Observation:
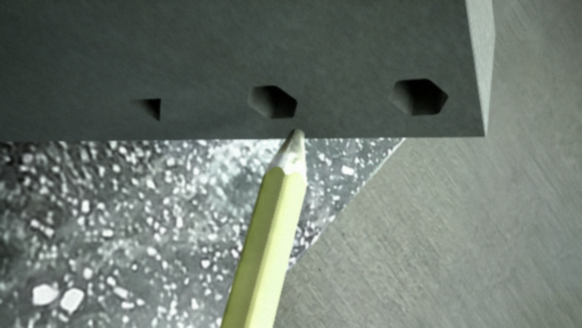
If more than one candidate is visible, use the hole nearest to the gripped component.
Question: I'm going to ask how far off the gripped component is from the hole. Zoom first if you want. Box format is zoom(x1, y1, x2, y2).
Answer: zoom(190, 50, 420, 280)
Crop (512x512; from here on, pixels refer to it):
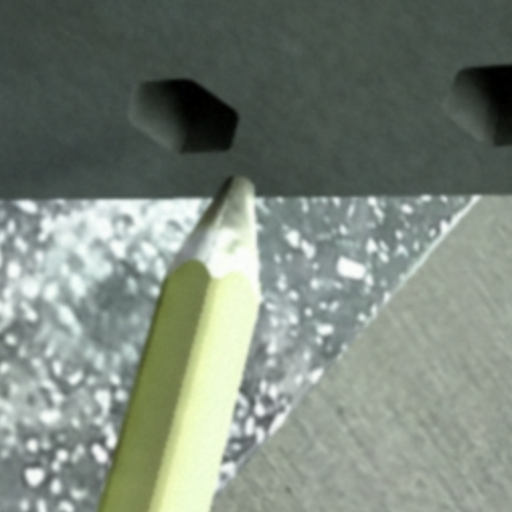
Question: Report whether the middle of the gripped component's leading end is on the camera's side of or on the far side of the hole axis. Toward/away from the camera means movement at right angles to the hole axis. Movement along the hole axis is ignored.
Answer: camera's side
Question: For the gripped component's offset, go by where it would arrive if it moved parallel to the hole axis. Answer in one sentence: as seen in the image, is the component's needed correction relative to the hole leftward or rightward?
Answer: Its needed correction is leftward.
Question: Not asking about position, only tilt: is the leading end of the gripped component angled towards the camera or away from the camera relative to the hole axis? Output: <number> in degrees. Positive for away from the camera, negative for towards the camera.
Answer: -1
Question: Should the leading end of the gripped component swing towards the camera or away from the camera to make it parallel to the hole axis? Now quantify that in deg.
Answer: away, 1 deg
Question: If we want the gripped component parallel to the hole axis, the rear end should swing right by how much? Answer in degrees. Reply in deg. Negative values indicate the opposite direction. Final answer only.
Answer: -1
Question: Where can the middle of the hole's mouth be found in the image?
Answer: (182, 117)
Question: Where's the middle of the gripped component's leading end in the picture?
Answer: (240, 180)
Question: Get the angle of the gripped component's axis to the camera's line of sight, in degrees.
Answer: 56 deg
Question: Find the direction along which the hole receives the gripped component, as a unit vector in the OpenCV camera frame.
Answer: [0.23, -0.81, 0.53]
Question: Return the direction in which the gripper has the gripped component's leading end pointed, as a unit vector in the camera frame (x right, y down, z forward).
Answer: [0.22, -0.83, 0.52]
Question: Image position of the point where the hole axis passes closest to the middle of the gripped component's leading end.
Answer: (162, 180)
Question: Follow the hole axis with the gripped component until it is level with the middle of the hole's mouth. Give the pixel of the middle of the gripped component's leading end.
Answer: (257, 116)
